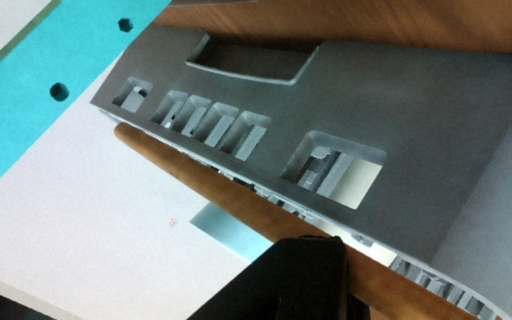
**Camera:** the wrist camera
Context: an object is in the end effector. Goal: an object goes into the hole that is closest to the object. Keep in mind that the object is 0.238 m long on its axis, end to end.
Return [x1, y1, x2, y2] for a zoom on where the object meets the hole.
[0, 10, 200, 210]
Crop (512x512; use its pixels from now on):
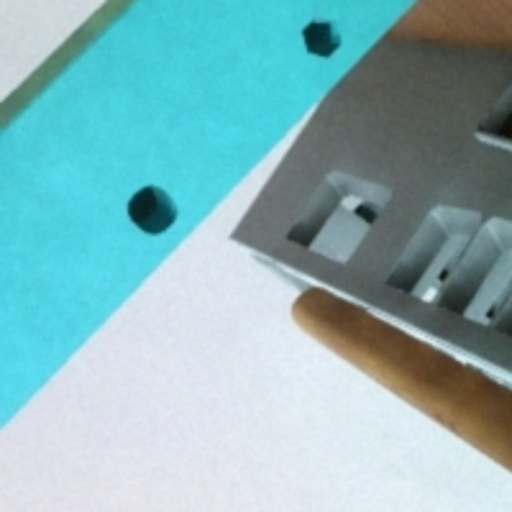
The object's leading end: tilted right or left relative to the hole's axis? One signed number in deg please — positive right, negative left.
1
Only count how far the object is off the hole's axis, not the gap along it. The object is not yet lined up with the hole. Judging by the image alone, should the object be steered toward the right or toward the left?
Toward the right
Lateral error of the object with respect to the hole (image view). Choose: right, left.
Left
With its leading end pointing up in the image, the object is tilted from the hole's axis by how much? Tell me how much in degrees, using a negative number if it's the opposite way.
1
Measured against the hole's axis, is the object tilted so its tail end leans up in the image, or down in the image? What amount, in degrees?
down, 1°
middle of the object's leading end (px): (314, 310)
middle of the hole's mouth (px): (152, 210)
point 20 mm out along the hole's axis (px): (175, 221)
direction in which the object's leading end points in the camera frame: [-0.51, -0.23, 0.83]
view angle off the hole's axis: 14°
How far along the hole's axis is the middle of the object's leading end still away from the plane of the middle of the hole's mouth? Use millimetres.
Unclear from nearly end-on: about 107 to 141 mm. A look from the side would settle it.
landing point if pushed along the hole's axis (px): (126, 212)
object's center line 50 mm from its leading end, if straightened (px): (456, 385)
